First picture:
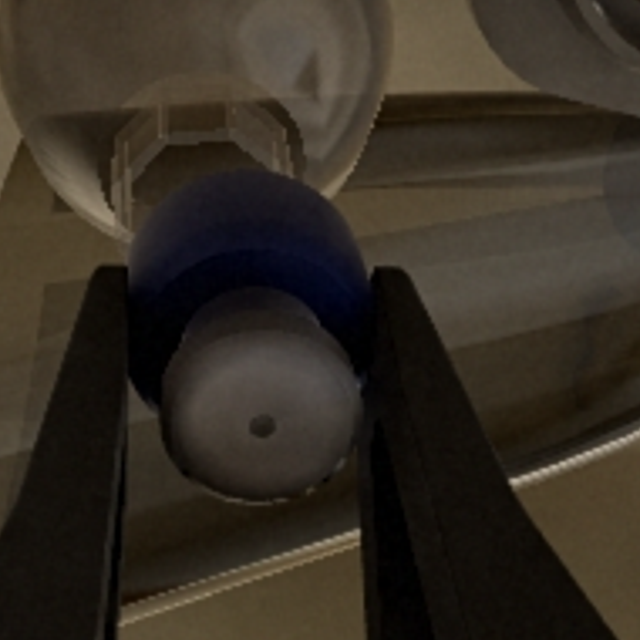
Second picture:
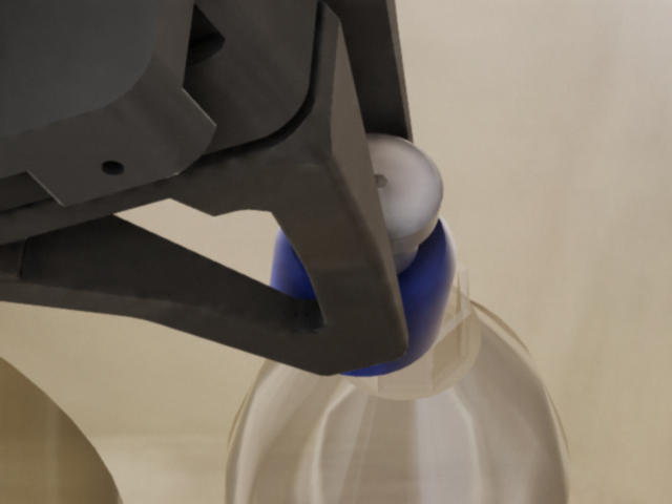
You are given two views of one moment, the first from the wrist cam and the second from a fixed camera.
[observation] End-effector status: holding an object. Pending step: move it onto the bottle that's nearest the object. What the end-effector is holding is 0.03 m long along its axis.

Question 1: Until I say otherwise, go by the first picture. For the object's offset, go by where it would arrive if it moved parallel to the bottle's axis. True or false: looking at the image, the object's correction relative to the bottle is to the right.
False
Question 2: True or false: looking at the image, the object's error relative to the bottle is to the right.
True
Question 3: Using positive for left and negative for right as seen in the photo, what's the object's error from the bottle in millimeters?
-4 mm
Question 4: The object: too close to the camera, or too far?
Too far
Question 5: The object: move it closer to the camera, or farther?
Closer
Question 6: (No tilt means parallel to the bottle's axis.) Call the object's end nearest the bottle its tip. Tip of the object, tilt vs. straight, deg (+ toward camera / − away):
-5°
